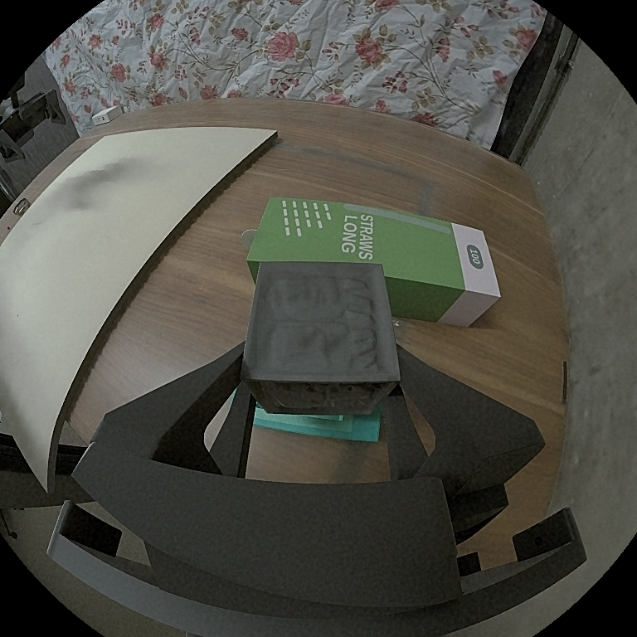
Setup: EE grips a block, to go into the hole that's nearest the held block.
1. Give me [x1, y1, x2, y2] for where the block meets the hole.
[200, 300, 400, 500]
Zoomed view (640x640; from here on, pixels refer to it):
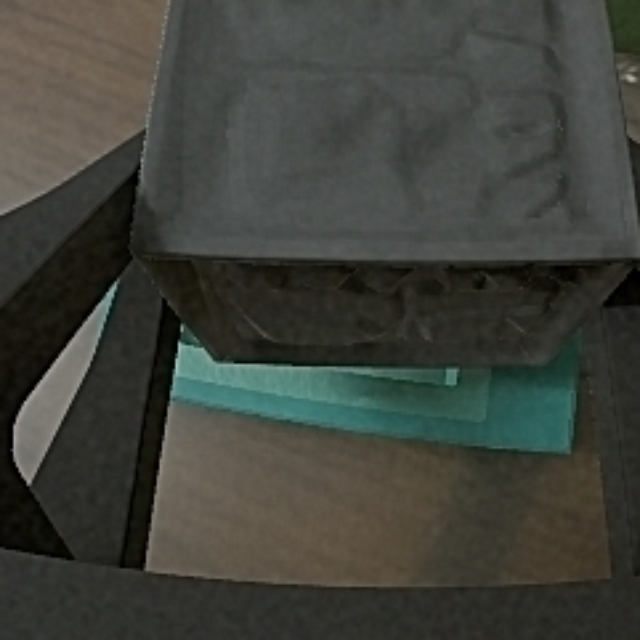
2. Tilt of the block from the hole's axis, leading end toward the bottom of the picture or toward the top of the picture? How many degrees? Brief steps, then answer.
Leading end at (381, 215)
50 mm back along its center line: (388, 55)
If it were straight, that would be at (388, 102)
The difference has a component of 48.2 px toward the top of the picture
At about 7.79 px/mm, that's 48.2 / 7.79 = 6.2 mm
Its top leans asin(6.2 / 50) = 7° that way, so its leading end points toward the bottom of the picture
Final answer: 7 deg down
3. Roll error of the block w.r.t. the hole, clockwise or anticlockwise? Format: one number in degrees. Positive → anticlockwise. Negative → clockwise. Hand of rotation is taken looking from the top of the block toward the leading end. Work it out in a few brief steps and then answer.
Across its leading end, its midline runs from (225, 211) to (536, 215)
Matched to the hole, that would run from (228, 193) to (536, 233)
So it's rolled about 7° anticlockwise
Final answer: 7
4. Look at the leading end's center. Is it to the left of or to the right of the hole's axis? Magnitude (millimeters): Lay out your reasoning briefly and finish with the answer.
Leading end at (381, 215), hole at (336, 234)
Gap along the axis ≈ 25.1 mm
Pushed straight in, it lands at (379, 247)
Its miss has a component of 42.6 px to the right
Scale that way ≈ 5.03 px/mm
Offset = 42.6 / 5.03 = 8.5 mm
Final answer: 8.5 mm right
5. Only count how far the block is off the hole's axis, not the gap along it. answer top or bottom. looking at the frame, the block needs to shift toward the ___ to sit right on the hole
top
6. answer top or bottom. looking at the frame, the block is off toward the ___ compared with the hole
bottom
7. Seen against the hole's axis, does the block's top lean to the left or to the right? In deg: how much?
0 deg
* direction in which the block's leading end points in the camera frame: [-0.01, 0.54, 0.84]
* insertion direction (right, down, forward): [-0.01, 0.43, 0.90]
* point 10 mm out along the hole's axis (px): (335, 221)
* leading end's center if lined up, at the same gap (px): (331, 199)
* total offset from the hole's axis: 8.9 mm
